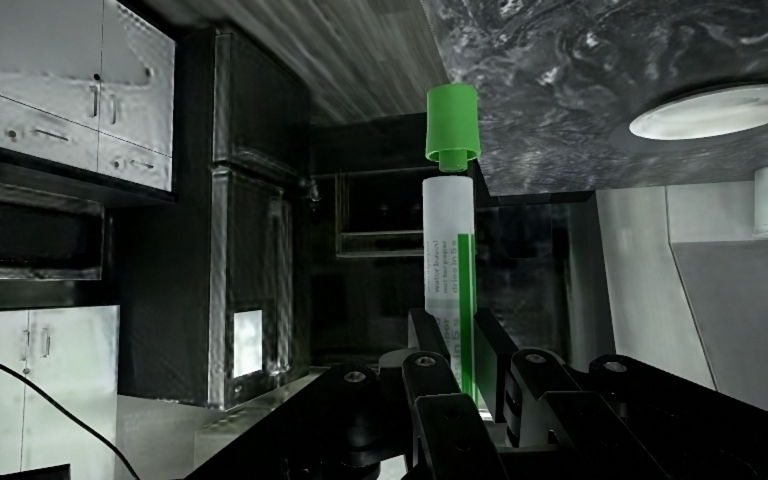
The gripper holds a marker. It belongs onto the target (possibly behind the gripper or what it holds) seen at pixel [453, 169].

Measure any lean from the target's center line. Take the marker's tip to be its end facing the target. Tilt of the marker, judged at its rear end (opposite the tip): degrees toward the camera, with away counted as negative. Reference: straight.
-4°
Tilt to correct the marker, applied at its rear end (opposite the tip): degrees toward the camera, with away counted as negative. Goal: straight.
4°
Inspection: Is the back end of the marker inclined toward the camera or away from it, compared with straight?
The back end is inclined 4° away from the camera.
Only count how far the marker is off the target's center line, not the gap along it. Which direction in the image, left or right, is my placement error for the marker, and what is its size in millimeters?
Left, 2 mm
